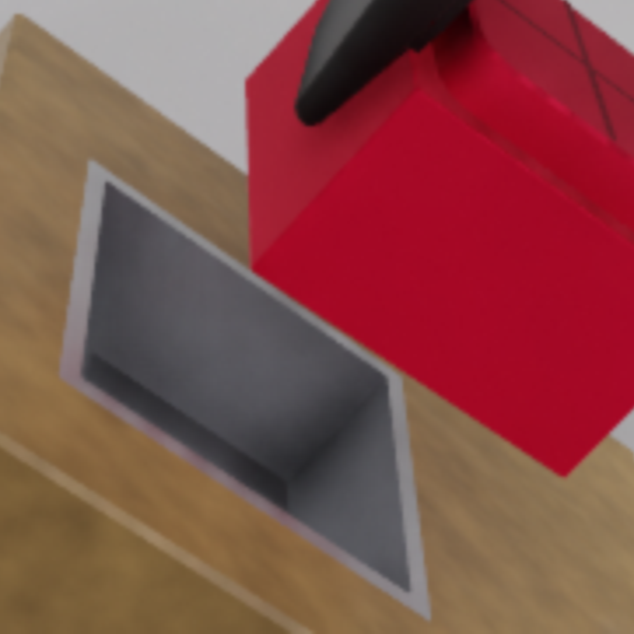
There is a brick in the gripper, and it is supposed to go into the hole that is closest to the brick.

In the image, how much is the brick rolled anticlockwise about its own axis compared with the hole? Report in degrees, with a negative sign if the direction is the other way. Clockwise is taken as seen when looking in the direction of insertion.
2

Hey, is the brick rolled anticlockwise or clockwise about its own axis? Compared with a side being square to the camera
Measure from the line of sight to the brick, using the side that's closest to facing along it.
anticlockwise

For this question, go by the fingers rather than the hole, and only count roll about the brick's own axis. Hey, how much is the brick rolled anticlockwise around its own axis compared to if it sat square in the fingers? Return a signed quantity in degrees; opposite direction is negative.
1

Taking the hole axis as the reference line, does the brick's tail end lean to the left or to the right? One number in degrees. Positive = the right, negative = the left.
0

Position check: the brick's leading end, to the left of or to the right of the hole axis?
right

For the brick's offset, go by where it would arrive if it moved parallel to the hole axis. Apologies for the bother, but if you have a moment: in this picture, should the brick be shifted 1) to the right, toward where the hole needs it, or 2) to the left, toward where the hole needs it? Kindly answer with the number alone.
2

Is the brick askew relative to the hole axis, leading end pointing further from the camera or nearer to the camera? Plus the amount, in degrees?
further, 1°

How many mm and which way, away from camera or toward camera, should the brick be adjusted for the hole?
1.3 mm toward the camera.

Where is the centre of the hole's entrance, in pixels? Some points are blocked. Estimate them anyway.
(250, 376)

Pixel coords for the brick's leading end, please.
(396, 271)

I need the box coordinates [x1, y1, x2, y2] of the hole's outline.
[80, 179, 411, 595]

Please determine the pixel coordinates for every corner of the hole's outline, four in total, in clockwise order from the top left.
(105, 179), (387, 376), (411, 595), (80, 377)

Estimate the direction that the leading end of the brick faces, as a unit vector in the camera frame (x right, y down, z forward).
[-0.66, 0.72, 0.21]

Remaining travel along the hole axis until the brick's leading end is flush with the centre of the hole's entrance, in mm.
15.1 mm

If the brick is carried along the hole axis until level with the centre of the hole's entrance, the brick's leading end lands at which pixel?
(279, 395)
